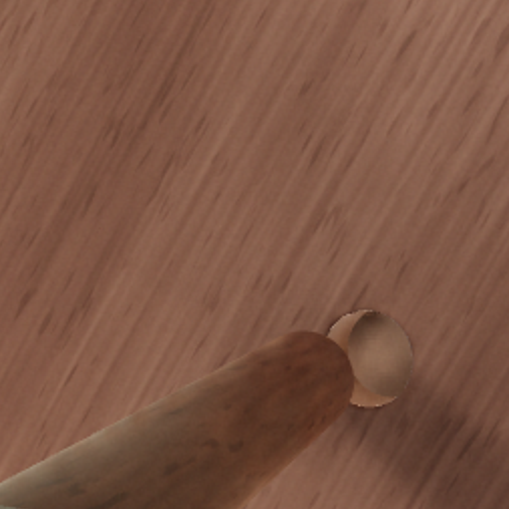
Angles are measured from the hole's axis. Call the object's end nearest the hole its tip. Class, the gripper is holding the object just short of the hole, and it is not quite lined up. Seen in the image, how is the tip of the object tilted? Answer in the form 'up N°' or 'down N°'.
up 4°
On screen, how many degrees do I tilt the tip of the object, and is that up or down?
4°, down
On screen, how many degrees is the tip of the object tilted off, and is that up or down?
4°, up
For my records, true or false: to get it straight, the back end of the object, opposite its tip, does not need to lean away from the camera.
False
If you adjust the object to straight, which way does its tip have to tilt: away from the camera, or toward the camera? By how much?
Toward the camera, 12 degrees
